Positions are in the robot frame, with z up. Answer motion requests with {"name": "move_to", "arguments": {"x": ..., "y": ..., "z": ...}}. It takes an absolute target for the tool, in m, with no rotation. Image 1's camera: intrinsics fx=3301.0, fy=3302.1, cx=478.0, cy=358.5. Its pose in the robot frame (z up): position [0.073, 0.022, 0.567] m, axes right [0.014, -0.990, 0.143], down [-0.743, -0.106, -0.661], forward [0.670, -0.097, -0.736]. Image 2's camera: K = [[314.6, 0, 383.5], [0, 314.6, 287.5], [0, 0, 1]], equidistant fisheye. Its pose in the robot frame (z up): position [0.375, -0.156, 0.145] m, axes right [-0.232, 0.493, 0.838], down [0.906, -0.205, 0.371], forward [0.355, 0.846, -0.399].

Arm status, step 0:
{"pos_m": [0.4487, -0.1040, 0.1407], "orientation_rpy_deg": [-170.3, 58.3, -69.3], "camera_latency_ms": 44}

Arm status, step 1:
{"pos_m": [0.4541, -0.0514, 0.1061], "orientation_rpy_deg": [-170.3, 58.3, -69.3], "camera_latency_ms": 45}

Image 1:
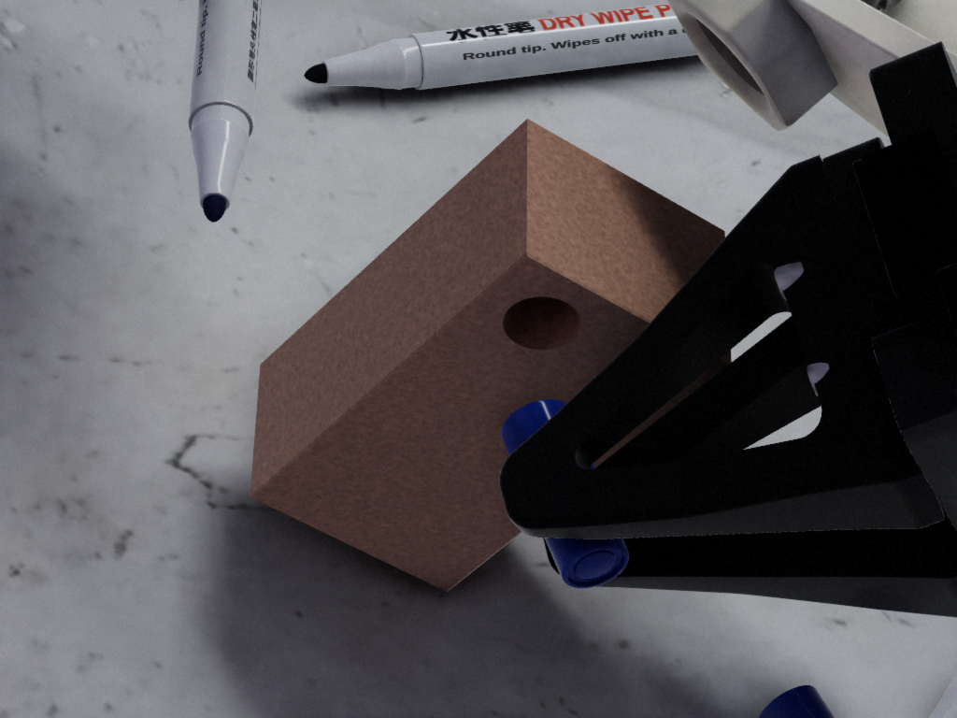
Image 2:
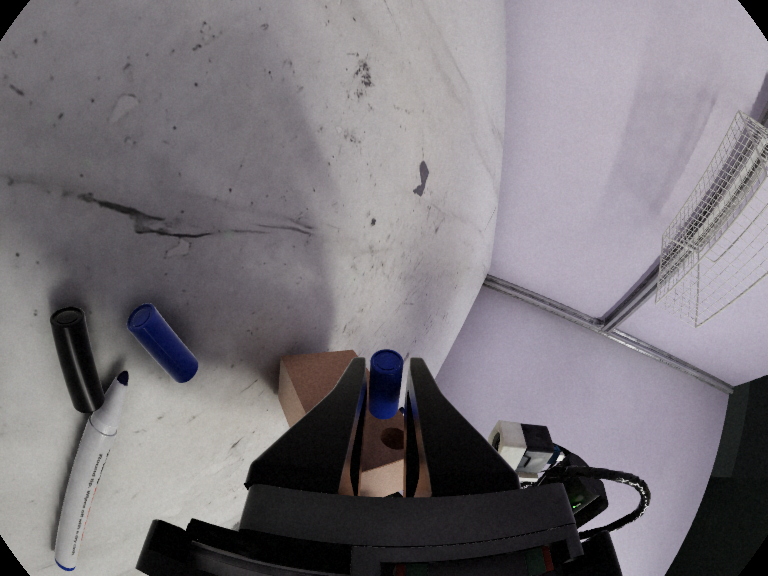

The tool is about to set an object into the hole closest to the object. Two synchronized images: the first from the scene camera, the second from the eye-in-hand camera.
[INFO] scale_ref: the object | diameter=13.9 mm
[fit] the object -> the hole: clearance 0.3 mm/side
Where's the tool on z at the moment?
0.1061 m
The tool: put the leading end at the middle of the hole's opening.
{"name": "move_to", "arguments": {"x": 0.4695, "y": -0.0508, "z": 0.1167}}
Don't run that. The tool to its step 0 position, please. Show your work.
Now at [0.4541, -0.0514, 0.1061]
Move by [-0.0054, -0.0526, 0.0346]
x: 0.4541 - 0.0054 = 0.4487
y: -0.0514 - 0.0526 = -0.1040
z: 0.1061 + 0.0346 = 0.1407
Answer: {"name": "move_to", "arguments": {"x": 0.4487, "y": -0.1040, "z": 0.1407}}
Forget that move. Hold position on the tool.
{"name": "move_to", "arguments": {"x": 0.4541, "y": -0.0514, "z": 0.1061}}
